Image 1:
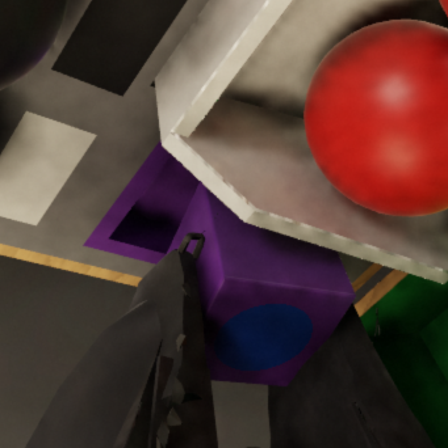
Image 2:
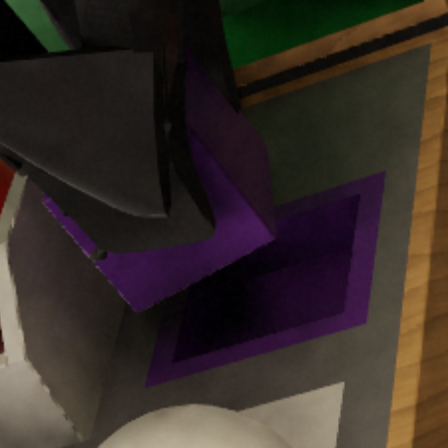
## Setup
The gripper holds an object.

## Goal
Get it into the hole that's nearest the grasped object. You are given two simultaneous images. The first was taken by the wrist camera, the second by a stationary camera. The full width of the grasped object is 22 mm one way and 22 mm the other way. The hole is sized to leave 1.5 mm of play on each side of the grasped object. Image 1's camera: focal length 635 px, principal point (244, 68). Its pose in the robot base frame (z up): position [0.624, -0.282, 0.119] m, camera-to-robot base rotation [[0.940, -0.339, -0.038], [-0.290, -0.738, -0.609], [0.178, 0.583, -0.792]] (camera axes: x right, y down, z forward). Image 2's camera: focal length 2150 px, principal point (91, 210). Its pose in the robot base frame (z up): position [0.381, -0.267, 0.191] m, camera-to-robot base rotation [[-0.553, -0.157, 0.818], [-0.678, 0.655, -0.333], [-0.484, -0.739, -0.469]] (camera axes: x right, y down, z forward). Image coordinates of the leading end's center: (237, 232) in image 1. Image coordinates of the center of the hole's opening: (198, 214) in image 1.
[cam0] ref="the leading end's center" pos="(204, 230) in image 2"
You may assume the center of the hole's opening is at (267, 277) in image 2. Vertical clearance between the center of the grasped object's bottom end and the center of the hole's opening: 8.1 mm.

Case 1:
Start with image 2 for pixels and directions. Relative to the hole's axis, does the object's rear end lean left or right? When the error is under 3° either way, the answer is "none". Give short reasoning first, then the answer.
Leading end at (204, 230)
10 mm back along its center line: (163, 178)
If it were straight, that would be at (169, 174)
The difference has a component of 7.8 px left
At about 7.58 px/mm, that's 7.8 / 7.58 = 1.0 mm
Its rear end leans asin(1.0 / 10) = 6° that way, so its leading end points right
So: Left
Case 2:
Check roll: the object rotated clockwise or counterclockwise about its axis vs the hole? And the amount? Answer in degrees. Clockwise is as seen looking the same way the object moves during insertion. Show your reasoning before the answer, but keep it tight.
Across its leading end, its midline runs from (136, 267) to (273, 191)
Matched to the hole, that would run from (137, 257) to (273, 201)
So it's rolled about 11° counterclockwise
So: Counterclockwise, 11°
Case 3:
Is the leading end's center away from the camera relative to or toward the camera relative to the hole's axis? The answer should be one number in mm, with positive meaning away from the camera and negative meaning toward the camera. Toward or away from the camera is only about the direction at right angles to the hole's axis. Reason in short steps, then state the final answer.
Image 2: leading end at (204, 230), hole at (267, 277)
Image 1: leading end at (237, 232), hole at (198, 214)
Let g be the gap along the axis, d the offset away from image 2's camera, and s the offset to the right in image 2
s ≈ -3.9 mm
In image 2 it looks 9.9 mm out along the axis: 0.85 g + 0.53 d = 9.9
In image 1 it looks 6.3 mm across the axis (right is positive): 0.98 d - 0.2 s = 6.3
Solving: g = 8.1 mm, d = 5.6 mm
So: +5.6
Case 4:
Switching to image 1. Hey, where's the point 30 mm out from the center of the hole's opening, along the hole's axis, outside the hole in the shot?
(222, 364)
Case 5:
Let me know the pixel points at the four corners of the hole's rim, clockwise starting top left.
(175, 149), (289, 191), (217, 268), (106, 237)
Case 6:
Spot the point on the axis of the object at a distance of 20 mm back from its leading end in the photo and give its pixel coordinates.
(261, 327)
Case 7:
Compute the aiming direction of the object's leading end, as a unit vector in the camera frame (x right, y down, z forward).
[-0.19, -0.50, 0.85]
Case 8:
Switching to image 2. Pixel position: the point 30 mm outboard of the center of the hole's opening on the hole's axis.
(162, 105)
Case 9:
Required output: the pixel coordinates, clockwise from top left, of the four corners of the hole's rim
(201, 243), (362, 193), (341, 315), (170, 364)
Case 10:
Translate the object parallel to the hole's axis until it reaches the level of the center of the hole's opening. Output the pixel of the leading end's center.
(231, 273)
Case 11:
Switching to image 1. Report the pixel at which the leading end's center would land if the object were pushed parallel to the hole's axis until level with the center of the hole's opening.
(230, 198)
